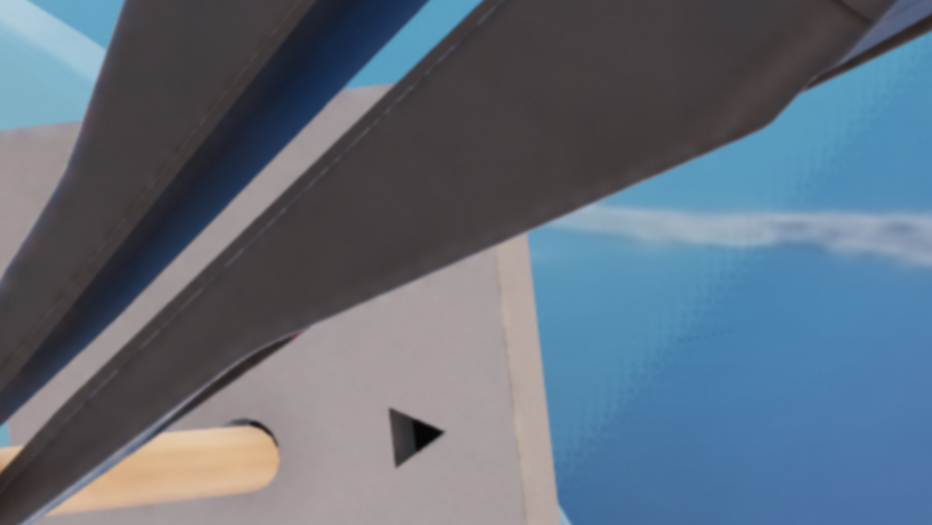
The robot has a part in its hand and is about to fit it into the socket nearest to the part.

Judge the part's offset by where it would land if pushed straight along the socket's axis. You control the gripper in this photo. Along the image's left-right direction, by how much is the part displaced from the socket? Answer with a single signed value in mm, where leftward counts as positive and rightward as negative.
-4 mm

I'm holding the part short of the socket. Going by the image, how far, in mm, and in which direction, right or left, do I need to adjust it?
4 mm, left
